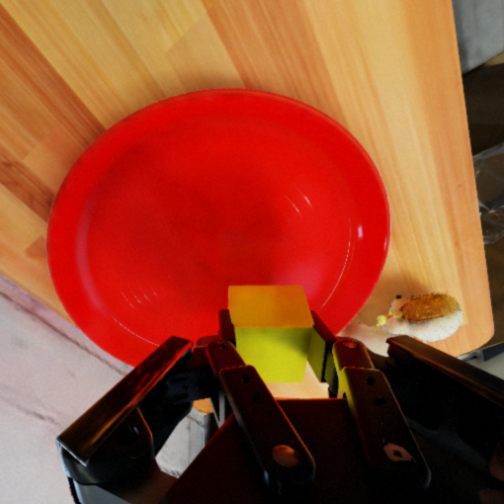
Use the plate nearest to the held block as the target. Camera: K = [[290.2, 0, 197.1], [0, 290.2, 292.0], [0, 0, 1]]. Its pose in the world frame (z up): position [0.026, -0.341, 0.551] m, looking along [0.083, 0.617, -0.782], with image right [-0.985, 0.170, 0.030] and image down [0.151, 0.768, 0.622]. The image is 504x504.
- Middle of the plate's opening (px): [218, 286]
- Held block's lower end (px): [262, 314]
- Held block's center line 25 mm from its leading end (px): [270, 342]
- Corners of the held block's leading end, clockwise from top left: [228, 285], [302, 284], [292, 340], [226, 340]
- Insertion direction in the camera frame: [-0.03, -0.62, 0.78]
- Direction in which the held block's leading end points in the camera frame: [0.02, -0.51, 0.86]
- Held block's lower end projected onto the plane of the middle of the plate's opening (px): [259, 306]
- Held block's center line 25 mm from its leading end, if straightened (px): [272, 347]

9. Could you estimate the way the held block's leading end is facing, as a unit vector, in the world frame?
[-0.02, 0.14, -0.99]

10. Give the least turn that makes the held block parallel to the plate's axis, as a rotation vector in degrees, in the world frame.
[-8, -1, 0]

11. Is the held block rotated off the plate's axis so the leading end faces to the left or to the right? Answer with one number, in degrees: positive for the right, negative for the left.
1

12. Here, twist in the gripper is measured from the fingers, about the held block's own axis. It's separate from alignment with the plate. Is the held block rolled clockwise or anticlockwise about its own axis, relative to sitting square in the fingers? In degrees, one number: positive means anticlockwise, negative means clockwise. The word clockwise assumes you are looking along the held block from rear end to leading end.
-2

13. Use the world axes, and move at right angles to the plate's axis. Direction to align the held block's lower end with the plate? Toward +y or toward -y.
-y

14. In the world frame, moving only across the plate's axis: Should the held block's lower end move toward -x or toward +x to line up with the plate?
+x

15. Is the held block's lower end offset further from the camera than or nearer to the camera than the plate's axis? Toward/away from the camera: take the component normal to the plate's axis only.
Further

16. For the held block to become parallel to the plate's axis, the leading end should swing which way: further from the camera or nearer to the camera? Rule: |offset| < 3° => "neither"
Nearer

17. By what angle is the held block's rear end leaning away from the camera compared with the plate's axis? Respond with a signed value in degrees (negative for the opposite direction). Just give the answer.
-8

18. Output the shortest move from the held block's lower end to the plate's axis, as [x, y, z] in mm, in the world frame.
[22.5, -20.1, 0.0]

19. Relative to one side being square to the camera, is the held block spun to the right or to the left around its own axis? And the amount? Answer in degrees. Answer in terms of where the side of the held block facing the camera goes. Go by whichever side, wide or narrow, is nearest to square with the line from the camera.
Right, 19°
